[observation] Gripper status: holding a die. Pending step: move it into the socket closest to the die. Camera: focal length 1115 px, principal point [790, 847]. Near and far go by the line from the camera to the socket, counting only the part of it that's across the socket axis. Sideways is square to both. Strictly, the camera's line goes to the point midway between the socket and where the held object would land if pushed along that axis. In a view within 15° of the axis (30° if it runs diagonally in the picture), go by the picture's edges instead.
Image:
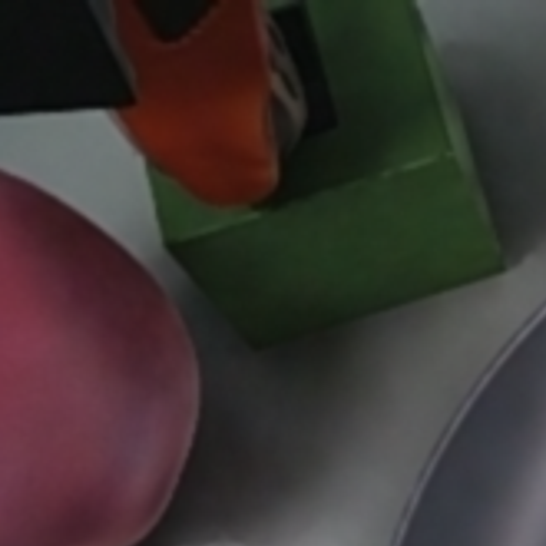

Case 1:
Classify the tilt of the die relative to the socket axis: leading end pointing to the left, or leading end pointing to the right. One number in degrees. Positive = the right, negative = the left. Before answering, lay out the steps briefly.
Leading end at [240, 121]
10 mm back along its center line: [206, 80]
If it were straight, that would be at [211, 78]
The difference has a component of 6.1 px to the left
At about 5.31 px/mm, that's 6.1 / 5.31 = 1.1 mm
Its back end leans asin(1.1 / 10) = 6° that way, so its leading end points to the right
Final answer: 6

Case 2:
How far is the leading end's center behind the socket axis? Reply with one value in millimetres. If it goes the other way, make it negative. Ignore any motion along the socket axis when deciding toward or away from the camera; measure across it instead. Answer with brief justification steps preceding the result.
Leading end at [240, 121], socket at [243, 87]
Gap along the axis ≈ 3.4 mm
Pushed straight in, it lands at [249, 135]
Its miss has a component of 44.6 px toward the viewer
Scale that way ≈ 4.14 px/mm
Offset = 44.6 / 4.14 = 10.8 mm
Final answer: -10.8

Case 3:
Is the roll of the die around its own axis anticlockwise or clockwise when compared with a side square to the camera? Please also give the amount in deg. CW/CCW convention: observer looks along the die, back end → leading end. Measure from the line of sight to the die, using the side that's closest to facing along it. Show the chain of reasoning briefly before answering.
Across its leading end, its midline runs from [176, 149] to [304, 92]
Square to the camera, that would run from [186, 169] to [294, 72]
So it's rolled about 22° clockwise
Final answer: 22 degrees clockwise
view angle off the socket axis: 50 degrees
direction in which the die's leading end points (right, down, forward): [0.16, 0.13, 0.98]
